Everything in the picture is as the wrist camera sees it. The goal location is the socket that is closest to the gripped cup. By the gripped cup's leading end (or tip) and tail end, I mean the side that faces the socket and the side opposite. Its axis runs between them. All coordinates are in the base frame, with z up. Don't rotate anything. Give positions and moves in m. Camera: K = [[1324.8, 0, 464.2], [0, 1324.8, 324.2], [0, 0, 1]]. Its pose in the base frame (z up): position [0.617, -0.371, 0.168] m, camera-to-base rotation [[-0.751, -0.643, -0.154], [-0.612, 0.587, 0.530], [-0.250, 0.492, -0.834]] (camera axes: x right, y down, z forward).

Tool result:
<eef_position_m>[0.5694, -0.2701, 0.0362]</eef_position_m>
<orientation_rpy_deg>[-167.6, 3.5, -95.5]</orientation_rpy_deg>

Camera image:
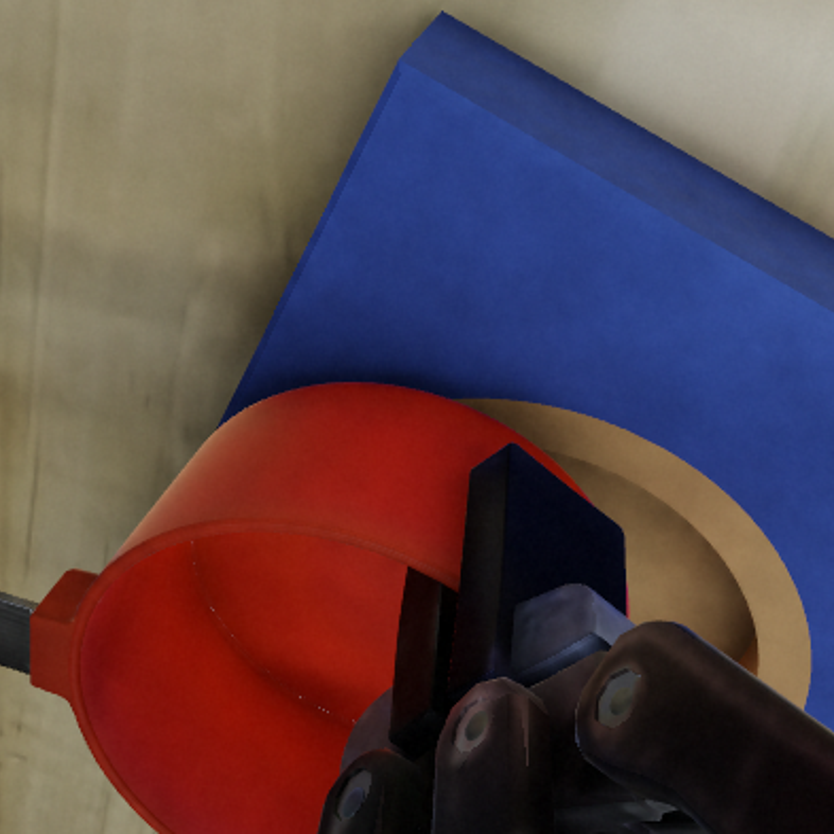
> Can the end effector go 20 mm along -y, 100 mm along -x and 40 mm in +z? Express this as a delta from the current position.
[-0.1000, -0.0200, 0.0400]
